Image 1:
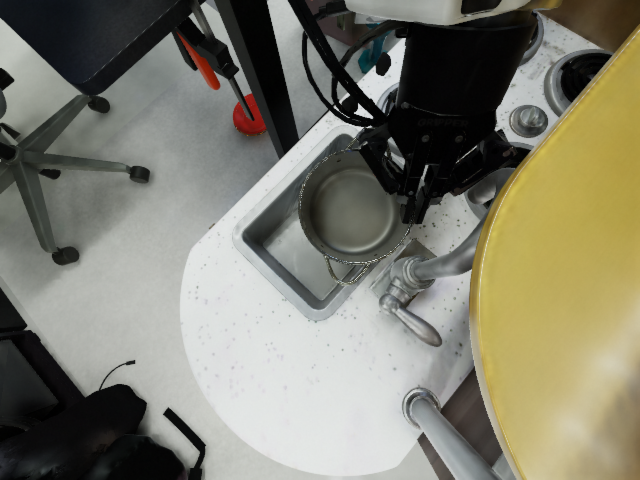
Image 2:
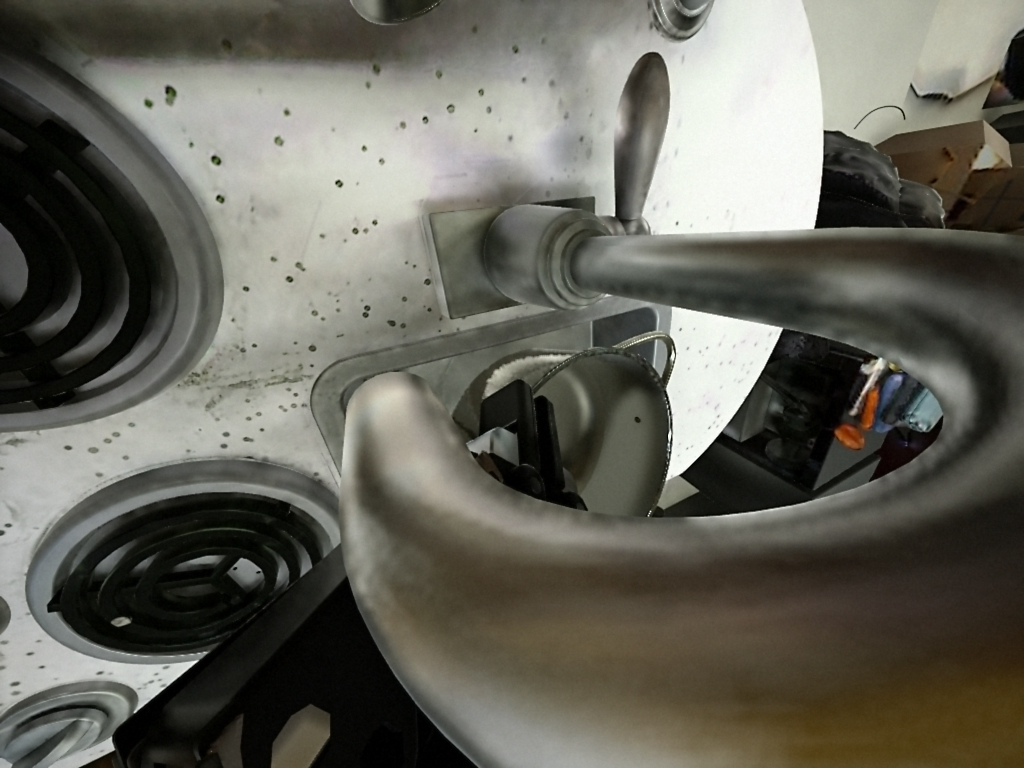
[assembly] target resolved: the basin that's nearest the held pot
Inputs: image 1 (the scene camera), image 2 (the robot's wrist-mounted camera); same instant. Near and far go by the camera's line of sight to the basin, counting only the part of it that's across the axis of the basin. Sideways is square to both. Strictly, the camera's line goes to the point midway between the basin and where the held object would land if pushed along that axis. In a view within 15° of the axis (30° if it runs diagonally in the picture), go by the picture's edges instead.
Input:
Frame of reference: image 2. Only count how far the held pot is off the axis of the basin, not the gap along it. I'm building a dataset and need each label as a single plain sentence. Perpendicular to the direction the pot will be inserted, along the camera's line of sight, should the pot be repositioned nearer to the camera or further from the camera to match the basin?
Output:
It should be repositioned further from the camera.

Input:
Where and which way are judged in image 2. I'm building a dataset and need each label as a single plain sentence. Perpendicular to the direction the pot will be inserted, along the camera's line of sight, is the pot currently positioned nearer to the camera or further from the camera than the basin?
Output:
It is positioned nearer to the camera.

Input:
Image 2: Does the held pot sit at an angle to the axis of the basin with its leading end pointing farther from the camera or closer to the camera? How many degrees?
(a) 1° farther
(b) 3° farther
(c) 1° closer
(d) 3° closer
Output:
b

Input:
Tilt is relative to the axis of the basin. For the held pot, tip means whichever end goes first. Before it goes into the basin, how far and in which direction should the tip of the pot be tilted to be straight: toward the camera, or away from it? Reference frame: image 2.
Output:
3° toward the camera
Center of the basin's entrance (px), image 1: [331, 215]
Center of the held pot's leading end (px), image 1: [353, 211]
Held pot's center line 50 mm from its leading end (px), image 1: [355, 207]
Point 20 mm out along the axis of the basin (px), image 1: [331, 211]
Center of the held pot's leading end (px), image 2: [522, 438]
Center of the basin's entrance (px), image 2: [534, 438]
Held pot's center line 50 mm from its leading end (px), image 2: [578, 470]
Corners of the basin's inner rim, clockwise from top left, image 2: [332, 386], [660, 302], [643, 466], [408, 573]
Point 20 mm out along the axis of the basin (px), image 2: [547, 453]
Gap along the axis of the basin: 24.0 mm
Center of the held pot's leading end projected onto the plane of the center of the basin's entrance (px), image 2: [508, 421]
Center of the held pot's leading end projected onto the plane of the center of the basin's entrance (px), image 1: [352, 216]

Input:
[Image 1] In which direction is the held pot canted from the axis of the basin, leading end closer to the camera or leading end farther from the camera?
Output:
Farther
